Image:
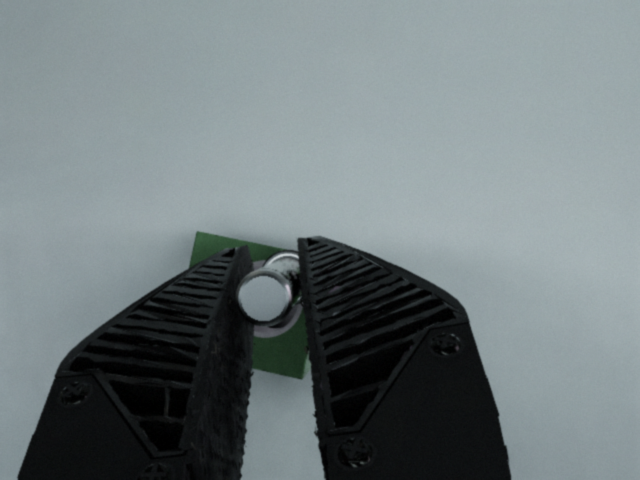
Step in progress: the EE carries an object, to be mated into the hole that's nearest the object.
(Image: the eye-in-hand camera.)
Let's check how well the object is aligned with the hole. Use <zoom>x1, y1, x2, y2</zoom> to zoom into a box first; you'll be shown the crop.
<zoom>210, 180, 390, 360</zoom>
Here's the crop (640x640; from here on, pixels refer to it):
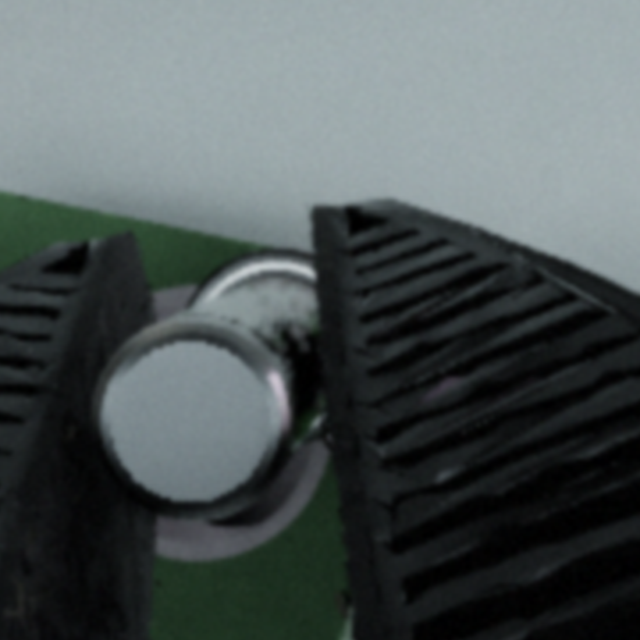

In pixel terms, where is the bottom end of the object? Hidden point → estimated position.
(278, 346)

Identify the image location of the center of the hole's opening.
(196, 422)

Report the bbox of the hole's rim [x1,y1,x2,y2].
[78, 302, 315, 543]

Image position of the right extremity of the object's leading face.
(378, 346)

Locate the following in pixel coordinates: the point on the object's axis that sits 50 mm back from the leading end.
(206, 408)

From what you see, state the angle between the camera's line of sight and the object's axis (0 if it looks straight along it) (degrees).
6°

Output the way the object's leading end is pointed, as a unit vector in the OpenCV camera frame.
[0.03, -0.01, 1.00]

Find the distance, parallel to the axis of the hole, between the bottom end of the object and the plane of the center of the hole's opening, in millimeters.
Unclear when looking along the axis: about 0 to 10 mm. A side view would help.

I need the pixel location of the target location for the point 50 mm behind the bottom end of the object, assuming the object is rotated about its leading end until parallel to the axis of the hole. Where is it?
(154, 341)

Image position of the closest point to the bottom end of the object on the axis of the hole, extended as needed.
(190, 423)

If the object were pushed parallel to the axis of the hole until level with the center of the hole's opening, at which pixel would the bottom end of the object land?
(283, 346)

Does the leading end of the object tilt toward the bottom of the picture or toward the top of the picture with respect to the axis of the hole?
Up

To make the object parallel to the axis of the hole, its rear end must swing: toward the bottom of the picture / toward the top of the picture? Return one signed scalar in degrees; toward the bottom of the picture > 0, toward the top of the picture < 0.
-4

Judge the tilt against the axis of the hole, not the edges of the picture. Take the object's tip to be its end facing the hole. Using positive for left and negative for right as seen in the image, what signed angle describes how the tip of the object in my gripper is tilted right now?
3°

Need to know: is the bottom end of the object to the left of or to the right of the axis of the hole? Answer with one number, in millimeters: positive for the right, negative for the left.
7

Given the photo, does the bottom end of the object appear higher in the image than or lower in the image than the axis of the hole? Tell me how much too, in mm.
Higher, 6 mm

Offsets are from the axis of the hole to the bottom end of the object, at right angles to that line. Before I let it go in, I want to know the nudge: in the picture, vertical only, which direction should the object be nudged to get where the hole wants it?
Down

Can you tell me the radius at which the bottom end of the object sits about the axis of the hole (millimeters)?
9 mm
